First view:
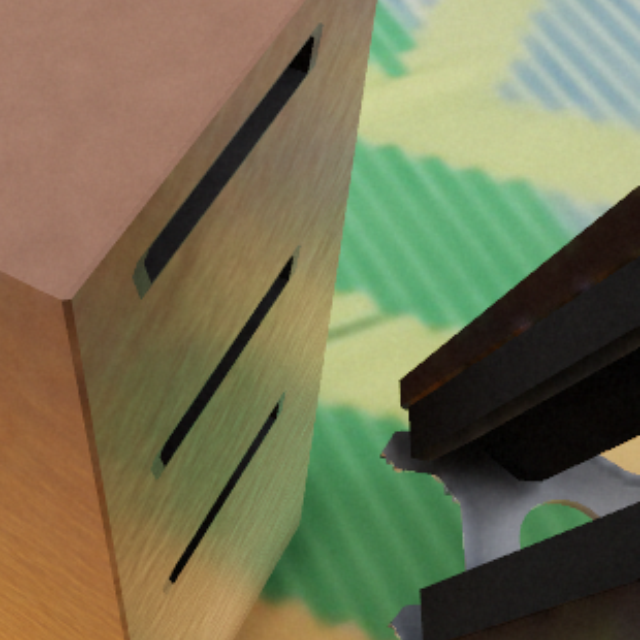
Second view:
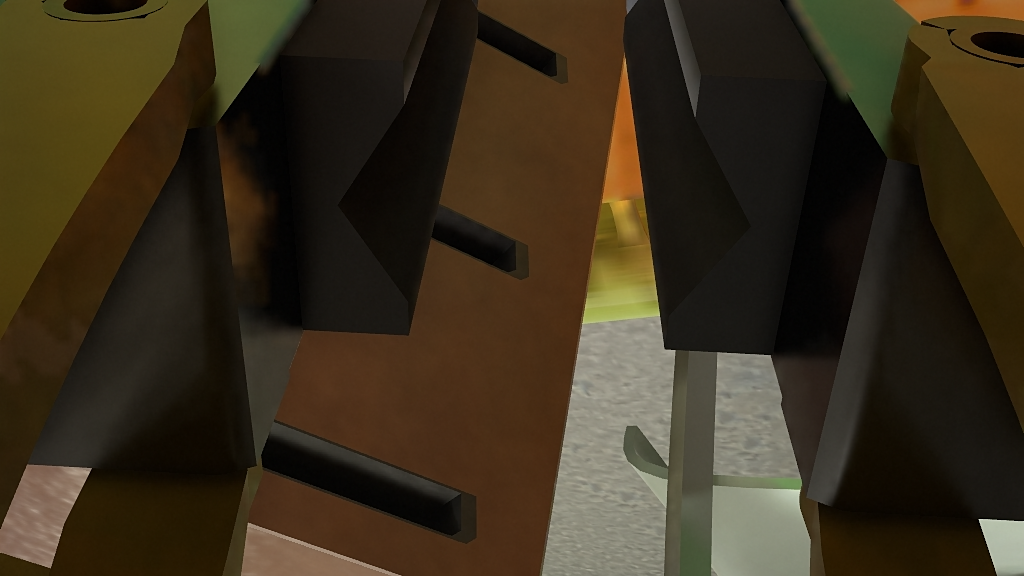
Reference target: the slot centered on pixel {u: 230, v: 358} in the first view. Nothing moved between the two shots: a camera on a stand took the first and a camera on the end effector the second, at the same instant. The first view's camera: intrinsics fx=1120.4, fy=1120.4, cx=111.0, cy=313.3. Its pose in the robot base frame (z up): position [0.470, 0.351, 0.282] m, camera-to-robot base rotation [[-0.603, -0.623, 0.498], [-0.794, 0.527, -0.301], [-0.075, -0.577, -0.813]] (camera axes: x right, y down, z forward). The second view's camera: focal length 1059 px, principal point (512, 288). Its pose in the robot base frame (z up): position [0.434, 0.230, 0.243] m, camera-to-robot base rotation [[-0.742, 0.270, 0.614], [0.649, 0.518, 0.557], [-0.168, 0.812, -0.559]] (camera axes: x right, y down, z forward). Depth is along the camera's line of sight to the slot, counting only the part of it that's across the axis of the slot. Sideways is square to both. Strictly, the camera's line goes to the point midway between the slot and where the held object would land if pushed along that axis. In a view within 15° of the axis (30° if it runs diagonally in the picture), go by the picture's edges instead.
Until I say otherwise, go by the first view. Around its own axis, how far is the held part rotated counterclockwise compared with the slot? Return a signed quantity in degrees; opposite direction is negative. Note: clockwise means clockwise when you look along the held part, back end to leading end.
5.3
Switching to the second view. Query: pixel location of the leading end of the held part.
(551, 21)
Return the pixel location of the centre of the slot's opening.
(402, 206)
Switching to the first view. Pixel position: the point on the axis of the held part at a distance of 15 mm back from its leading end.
(494, 543)
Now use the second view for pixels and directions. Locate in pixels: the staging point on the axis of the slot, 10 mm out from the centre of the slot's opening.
(432, 168)
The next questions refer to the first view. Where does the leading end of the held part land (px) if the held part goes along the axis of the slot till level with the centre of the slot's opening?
(210, 447)
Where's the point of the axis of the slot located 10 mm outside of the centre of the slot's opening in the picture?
(296, 389)
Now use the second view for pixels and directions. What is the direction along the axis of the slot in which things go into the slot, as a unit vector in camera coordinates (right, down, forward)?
[-0.47, 0.43, 0.77]
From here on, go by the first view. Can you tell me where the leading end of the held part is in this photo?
(384, 535)
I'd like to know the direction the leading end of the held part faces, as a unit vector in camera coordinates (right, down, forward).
[-1.00, -0.07, 0.02]
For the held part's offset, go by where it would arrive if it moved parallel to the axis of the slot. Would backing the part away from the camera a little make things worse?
Yes
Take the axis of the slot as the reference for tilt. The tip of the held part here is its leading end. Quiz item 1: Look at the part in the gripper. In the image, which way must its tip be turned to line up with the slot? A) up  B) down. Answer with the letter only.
A
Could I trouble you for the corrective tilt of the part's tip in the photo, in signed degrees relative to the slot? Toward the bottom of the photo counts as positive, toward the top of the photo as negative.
-22.1°
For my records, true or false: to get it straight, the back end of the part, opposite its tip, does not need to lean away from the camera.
True
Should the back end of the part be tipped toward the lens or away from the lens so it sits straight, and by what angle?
Toward the lens, 19.3°
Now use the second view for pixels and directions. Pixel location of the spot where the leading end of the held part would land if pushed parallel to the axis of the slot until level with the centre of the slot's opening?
(460, 135)
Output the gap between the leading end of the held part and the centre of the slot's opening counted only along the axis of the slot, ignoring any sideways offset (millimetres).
27.2 mm
